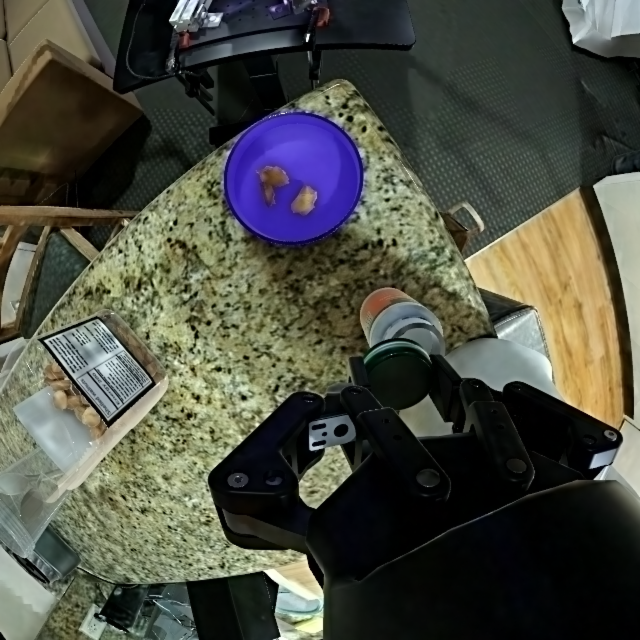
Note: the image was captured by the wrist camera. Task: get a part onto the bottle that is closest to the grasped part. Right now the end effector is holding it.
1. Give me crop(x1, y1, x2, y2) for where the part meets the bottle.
crop(280, 300, 470, 490)
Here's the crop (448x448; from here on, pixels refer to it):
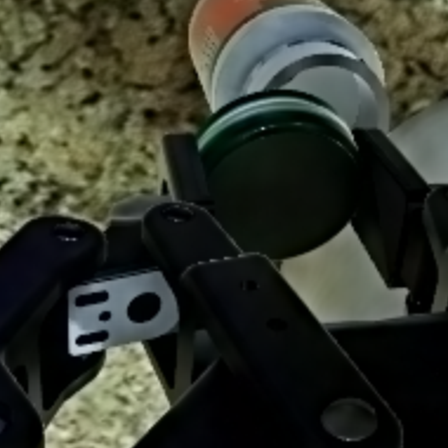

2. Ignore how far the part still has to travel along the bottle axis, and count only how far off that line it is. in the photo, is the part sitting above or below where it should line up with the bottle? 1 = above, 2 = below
2

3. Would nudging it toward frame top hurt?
No

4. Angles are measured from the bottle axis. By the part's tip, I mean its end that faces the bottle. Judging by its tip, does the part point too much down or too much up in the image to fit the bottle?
up

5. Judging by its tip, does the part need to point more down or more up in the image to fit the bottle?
down

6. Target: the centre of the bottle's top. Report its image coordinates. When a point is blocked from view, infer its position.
(322, 124)

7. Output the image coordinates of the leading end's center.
(269, 161)

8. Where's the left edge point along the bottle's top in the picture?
(250, 124)

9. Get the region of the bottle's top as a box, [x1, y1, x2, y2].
[250, 53, 390, 190]

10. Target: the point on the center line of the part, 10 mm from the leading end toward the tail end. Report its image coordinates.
(277, 188)

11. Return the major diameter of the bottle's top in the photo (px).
145

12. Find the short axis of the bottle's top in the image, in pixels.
129

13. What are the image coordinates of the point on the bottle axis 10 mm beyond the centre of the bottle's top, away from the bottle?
(332, 138)

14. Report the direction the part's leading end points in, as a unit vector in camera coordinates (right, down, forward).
[0.02, -0.46, 0.89]

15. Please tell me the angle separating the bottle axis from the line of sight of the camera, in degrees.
25

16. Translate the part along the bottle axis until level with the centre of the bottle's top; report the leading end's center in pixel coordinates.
(256, 134)
